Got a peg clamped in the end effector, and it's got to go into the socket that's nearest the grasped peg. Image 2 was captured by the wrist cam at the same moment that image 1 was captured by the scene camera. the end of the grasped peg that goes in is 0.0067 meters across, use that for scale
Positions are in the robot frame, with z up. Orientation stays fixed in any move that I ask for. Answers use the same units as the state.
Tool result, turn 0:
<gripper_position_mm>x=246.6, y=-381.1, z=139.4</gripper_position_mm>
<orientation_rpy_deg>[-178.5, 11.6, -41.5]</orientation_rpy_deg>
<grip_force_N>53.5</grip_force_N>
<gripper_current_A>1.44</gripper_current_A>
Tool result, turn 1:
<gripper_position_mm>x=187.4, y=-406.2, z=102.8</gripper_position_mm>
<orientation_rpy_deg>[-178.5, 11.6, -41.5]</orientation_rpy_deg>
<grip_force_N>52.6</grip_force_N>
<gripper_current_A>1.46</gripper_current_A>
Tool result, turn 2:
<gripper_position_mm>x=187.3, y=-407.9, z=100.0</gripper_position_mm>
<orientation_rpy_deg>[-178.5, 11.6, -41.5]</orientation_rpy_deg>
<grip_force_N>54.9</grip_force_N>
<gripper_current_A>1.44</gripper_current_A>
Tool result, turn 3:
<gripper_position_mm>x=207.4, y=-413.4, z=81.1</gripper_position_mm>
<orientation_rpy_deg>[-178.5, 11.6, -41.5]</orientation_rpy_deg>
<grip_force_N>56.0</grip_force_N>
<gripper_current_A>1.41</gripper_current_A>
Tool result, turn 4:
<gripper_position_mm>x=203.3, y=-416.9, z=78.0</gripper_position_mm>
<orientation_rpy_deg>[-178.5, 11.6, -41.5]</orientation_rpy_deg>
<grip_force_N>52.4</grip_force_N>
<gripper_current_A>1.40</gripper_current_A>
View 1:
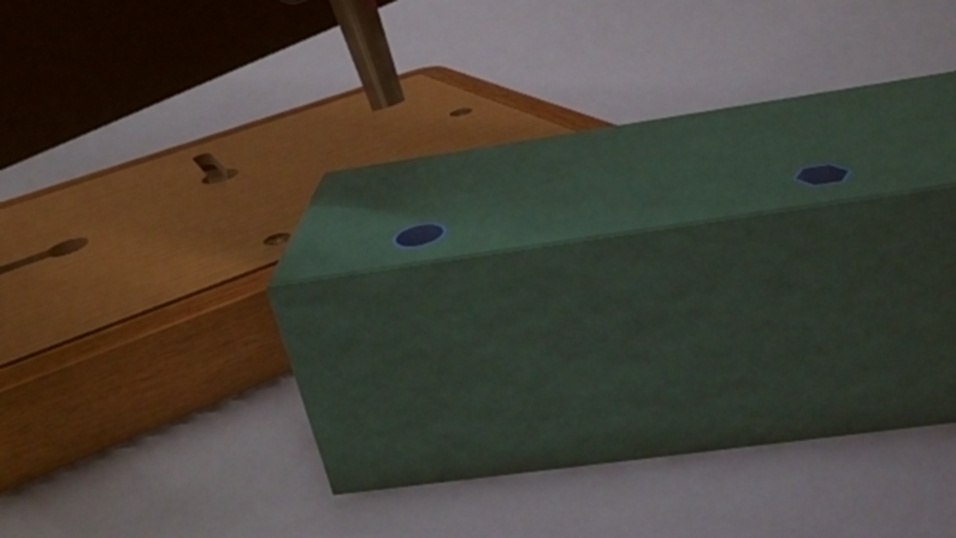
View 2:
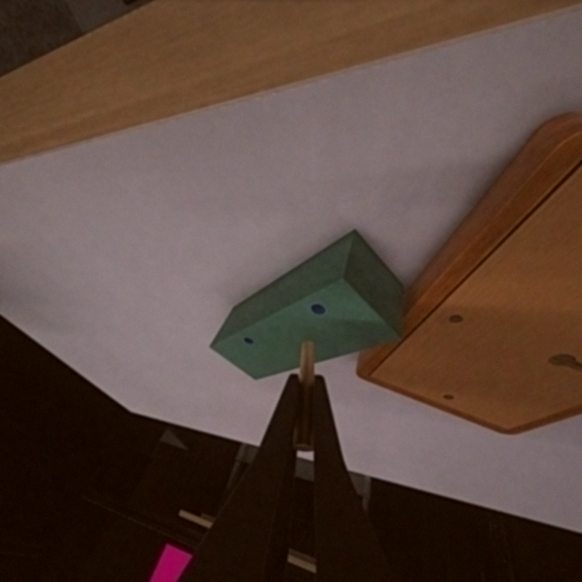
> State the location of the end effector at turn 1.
x=187.4, y=-406.2, z=102.8

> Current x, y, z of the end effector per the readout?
x=203.3, y=-416.9, z=78.0
